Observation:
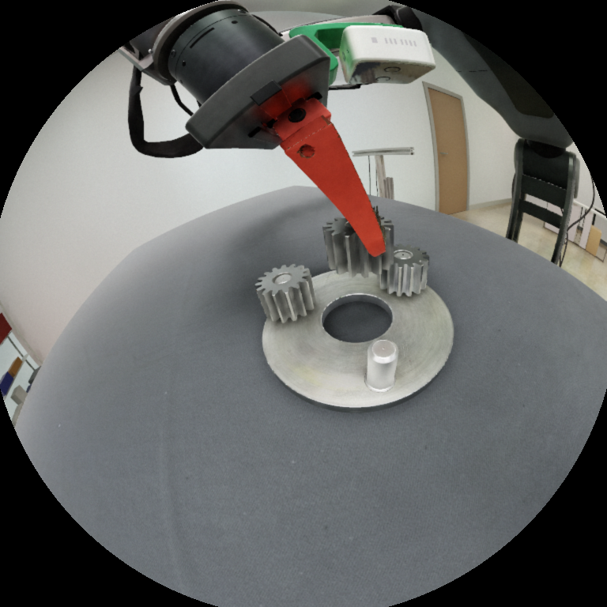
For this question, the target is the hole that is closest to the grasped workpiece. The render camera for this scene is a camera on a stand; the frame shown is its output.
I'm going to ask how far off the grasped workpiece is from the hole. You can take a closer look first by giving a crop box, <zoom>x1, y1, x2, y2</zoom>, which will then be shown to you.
<zoom>270, 200, 450, 380</zoom>
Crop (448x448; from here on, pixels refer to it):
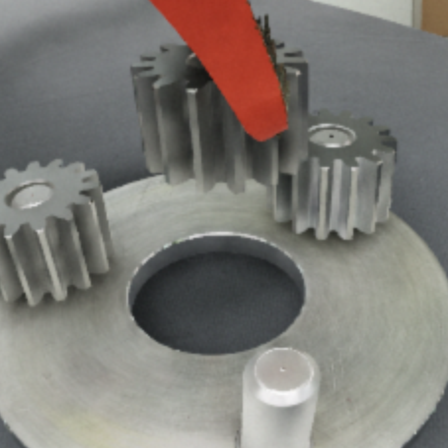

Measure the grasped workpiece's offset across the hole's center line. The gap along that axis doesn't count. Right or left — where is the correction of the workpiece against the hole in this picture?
Left

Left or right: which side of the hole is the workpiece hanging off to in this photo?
right

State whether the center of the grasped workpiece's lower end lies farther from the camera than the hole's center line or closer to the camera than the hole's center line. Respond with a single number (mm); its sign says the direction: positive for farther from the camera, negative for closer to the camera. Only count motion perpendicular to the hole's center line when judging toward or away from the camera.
10.6

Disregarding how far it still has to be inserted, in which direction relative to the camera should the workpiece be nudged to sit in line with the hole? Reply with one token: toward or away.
toward
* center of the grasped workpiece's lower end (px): (225, 151)
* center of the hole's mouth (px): (216, 286)
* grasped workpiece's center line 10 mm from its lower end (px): (223, 116)
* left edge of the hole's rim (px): (127, 290)
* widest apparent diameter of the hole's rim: 178 px
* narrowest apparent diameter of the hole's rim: 119 px
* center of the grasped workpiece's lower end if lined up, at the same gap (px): (207, 172)
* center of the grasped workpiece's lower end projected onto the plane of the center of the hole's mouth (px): (232, 261)
